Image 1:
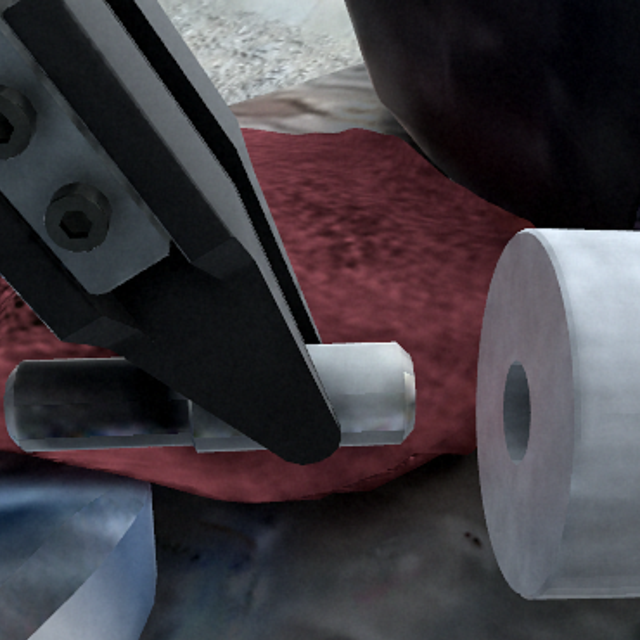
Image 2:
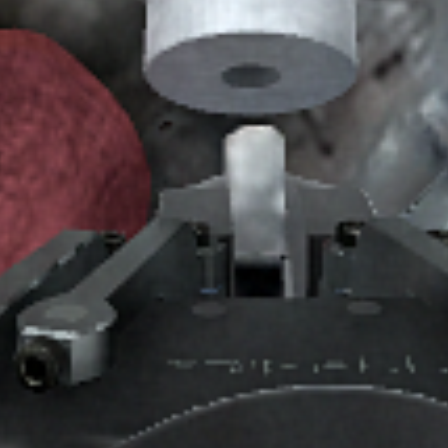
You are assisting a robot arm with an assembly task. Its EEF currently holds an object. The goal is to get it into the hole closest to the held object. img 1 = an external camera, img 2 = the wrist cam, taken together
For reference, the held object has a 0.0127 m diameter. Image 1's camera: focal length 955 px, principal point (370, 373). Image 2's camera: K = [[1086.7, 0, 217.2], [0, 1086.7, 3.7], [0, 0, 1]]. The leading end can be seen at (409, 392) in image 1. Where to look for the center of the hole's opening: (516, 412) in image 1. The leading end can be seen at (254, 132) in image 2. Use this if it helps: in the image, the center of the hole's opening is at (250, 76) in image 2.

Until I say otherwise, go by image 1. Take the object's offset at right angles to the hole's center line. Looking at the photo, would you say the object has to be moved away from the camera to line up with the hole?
Yes
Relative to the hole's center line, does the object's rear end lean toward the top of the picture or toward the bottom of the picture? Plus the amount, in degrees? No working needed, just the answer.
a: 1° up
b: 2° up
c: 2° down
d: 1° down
c
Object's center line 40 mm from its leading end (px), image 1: (87, 404)
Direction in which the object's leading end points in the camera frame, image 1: [0.99, -0.03, 0.10]
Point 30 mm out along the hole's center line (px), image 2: (251, 207)
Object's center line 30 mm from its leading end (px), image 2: (257, 273)
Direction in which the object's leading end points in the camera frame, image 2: [-0.01, -0.91, 0.42]
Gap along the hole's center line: 14.5 mm
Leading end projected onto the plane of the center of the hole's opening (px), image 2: (253, 70)
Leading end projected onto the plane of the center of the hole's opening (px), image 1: (520, 393)
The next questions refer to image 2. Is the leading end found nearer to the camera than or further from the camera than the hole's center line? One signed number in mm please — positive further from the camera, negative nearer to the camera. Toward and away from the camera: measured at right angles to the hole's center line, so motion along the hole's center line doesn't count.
-3.3
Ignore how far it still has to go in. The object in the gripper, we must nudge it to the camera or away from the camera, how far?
Away from the camera, 3.3 mm.
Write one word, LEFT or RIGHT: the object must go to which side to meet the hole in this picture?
LEFT
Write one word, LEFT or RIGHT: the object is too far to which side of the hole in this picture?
RIGHT
